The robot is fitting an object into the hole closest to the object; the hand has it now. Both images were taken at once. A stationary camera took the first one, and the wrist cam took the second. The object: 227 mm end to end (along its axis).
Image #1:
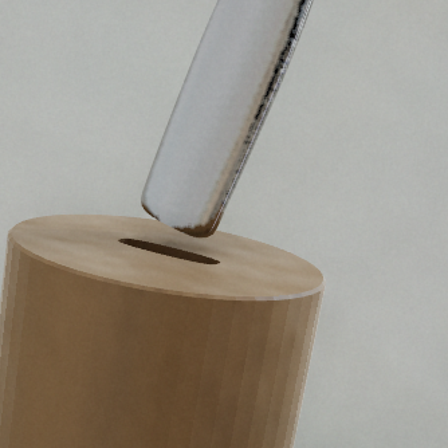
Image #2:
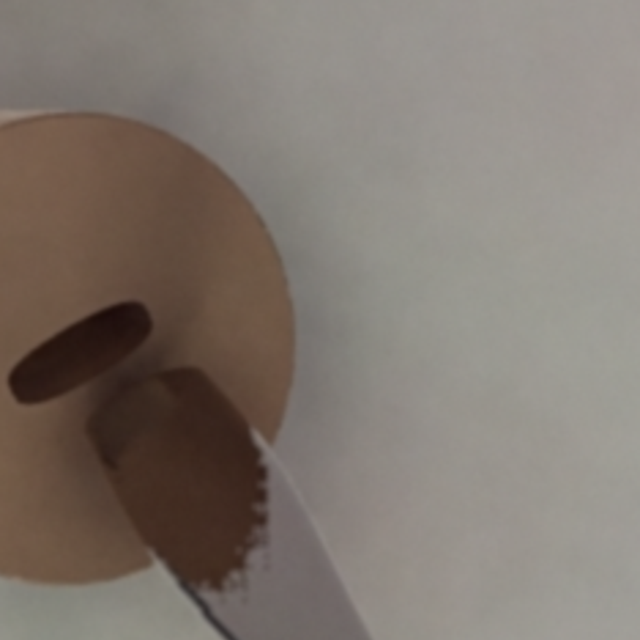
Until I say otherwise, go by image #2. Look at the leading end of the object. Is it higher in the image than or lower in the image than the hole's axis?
Lower

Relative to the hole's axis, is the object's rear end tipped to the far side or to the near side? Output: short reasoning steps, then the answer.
Leading end at (141, 398)
50 mm back along its center line: (229, 525)
If it were straight, that would be at (291, 448)
The difference has a component of 31.0 px to the near side
At about 7.71 px/mm, that's 31.0 / 7.71 = 4.0 mm
Its rear end leans asin(4.0 / 50) = 5° that way, so its leading end points to the far side
Answer: Near side

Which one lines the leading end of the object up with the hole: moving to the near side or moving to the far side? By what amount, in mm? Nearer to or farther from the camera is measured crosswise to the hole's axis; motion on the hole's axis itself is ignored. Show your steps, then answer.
Image #2: leading end at (141, 398), hole at (81, 352)
Image #1: leading end at (172, 225), hole at (168, 251)
Let g be the gap along the axis, d the offset away from image #2's camera, and s the offset downward in image #2
s ≈ 3.4 mm
In image #2 it looks 9.6 mm out along the axis: 0.34 g + 0.94 d - 0.02 s = 9.6
In image #1 it looks 5.4 mm out along the axis: 0.98 g + 0.2 d + 0.07 s = 5.4
Solving: g = 3.4 mm, d = 9.0 mm
Answer: Near side, 9.0 mm

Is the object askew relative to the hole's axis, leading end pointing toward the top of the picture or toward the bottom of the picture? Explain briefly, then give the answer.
Leading end at (141, 398)
50 mm back along its center line: (229, 525)
If it were straight, that would be at (291, 448)
The difference has a component of 92.3 px toward the bottom of the picture
At about 8.56 px/mm, that's 92.3 / 8.56 = 10.8 mm
Its rear end leans asin(10.8 / 50) = 12° that way, so its leading end points toward the top of the picture
Answer: Up

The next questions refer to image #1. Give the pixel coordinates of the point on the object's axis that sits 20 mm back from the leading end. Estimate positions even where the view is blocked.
(209, 136)

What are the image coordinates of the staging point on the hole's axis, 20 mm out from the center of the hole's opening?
(183, 153)

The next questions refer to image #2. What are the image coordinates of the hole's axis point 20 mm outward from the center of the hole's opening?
(132, 368)

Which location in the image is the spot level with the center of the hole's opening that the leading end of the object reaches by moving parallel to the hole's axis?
(132, 395)

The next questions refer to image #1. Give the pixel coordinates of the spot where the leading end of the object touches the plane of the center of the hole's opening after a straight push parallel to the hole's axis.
(170, 241)

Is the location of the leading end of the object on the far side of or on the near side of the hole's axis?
Far side

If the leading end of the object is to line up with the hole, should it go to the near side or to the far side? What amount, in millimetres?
Near side, 9.6 mm
